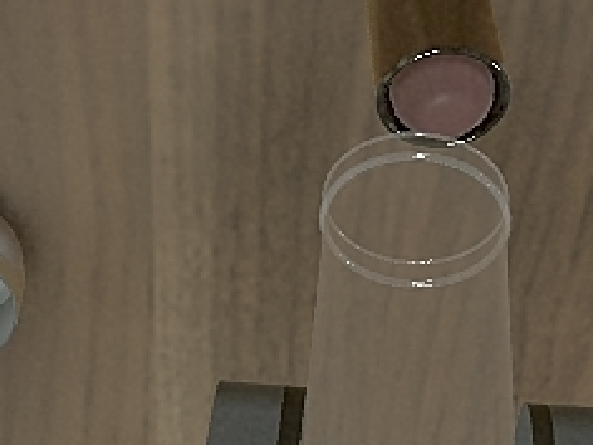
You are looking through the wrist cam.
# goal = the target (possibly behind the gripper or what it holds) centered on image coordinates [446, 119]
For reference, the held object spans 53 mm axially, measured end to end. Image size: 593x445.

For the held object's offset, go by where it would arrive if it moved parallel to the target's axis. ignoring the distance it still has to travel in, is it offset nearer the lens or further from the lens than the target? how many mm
nearer the lens, 4.8 mm
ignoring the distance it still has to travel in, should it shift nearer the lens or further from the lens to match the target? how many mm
further from the lens, 4.8 mm
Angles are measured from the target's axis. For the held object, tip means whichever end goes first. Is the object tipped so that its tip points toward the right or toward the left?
Its tip points toward the right.
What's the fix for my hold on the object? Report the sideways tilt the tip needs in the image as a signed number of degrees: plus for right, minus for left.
-6°
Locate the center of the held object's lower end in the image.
x=415, y=199
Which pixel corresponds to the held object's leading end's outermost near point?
x=405, y=131
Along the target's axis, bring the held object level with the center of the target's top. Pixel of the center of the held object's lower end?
x=402, y=93
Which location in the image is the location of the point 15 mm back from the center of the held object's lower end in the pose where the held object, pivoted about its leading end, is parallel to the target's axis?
x=430, y=324
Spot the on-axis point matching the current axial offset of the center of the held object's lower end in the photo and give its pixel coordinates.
x=463, y=226
